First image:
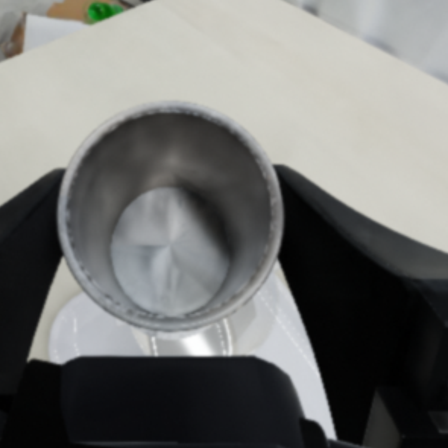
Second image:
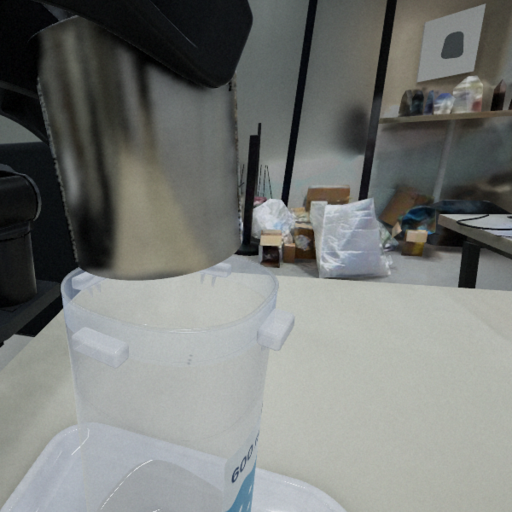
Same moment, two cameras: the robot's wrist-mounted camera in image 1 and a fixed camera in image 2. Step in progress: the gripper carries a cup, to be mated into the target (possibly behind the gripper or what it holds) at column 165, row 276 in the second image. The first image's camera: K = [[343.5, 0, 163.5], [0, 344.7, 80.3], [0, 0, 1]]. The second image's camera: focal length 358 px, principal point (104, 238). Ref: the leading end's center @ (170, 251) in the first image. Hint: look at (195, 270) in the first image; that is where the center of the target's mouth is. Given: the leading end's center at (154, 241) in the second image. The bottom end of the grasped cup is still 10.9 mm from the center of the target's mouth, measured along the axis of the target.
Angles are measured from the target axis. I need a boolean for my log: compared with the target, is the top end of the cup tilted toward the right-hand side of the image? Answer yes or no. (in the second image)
no

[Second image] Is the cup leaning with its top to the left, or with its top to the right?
Top to the left

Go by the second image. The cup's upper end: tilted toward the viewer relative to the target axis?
yes

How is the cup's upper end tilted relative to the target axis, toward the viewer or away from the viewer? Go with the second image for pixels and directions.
toward

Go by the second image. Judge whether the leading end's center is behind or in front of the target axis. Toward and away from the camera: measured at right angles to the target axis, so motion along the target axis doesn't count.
behind

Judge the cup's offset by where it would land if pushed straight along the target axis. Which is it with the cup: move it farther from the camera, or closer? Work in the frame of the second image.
Move it closer to the camera, 12.9 mm.

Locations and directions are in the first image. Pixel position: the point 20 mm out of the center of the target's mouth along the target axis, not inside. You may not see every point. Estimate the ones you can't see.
(197, 255)

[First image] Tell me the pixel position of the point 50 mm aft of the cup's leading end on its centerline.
(170, 221)

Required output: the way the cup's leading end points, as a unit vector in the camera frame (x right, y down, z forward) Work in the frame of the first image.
[0.02, 0.62, 0.79]

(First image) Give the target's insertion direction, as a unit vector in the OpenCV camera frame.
[0.03, 0.72, 0.69]

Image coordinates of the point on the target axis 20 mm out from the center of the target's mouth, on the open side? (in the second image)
(165, 227)

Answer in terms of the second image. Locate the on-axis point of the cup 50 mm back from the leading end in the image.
(138, 117)

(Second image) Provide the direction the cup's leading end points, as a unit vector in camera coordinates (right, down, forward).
[0.17, 0.93, 0.34]

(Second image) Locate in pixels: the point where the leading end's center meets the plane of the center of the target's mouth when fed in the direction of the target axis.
(154, 265)

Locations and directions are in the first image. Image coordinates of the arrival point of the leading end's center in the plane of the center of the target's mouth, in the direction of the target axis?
(170, 259)

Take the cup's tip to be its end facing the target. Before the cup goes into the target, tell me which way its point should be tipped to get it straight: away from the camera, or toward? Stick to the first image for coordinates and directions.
Toward

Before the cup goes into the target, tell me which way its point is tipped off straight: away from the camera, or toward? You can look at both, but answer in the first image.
Away
